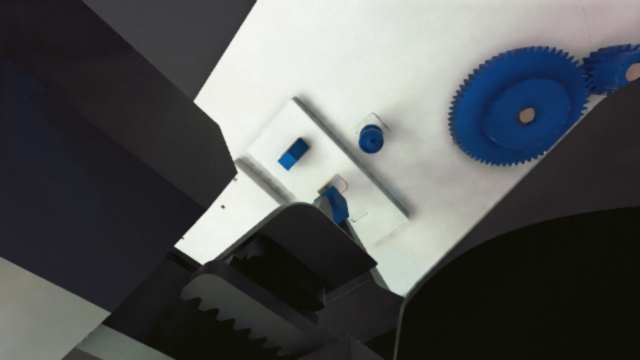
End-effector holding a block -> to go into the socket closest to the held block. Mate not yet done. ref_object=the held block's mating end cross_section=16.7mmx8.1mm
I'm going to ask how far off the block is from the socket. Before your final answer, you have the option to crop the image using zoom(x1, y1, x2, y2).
zoom(280, 140, 380, 240)
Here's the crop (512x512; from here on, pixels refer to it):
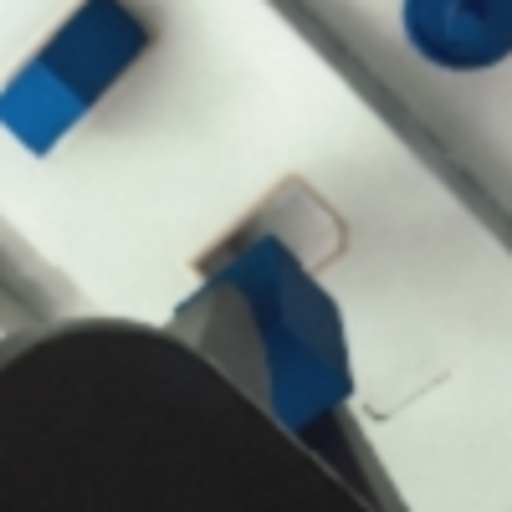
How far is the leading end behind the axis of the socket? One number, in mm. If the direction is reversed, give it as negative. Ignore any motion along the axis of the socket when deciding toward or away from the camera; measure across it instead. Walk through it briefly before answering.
Leading end at [242, 290], socket at [270, 253]
Gap along the axis ≈ 14.0 mm
Pushed straight in, it lands at [257, 241]
Its miss has a component of 7.8 px toward the viewer
Scale that way ≈ 6.4 px/mm
Offset = 7.8 / 6.4 = 1.2 mm
Answer: -1.2
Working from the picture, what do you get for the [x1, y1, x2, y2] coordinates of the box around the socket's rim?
[198, 186, 337, 309]
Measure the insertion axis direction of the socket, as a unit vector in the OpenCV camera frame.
[0.18, -0.42, 0.89]
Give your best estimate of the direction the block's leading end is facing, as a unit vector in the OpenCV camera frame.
[0.02, -0.45, 0.89]
